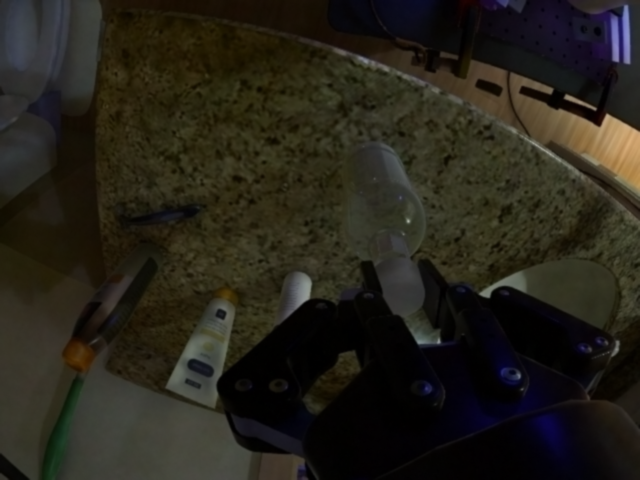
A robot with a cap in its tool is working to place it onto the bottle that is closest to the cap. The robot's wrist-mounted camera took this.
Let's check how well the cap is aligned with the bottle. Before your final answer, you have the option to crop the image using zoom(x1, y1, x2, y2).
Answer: zoom(350, 220, 450, 320)
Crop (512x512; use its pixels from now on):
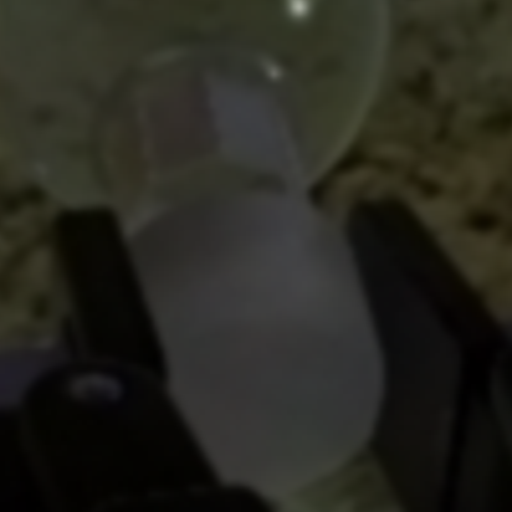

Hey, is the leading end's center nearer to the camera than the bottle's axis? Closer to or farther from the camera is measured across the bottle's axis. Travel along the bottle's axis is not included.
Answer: yes

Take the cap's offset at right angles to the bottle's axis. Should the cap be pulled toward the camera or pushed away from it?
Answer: pushed

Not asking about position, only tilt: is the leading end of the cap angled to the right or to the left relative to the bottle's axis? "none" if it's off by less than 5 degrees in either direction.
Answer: none

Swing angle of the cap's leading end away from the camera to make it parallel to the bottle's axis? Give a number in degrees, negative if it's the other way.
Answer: 1
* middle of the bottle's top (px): (219, 230)
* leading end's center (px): (228, 291)
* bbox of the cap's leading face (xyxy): [99, 188, 355, 384]
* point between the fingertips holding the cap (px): (227, 285)
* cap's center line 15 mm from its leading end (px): (250, 390)
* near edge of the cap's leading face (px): (208, 193)
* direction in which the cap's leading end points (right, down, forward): [0.03, -0.57, 0.82]
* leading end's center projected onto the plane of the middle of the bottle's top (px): (214, 217)
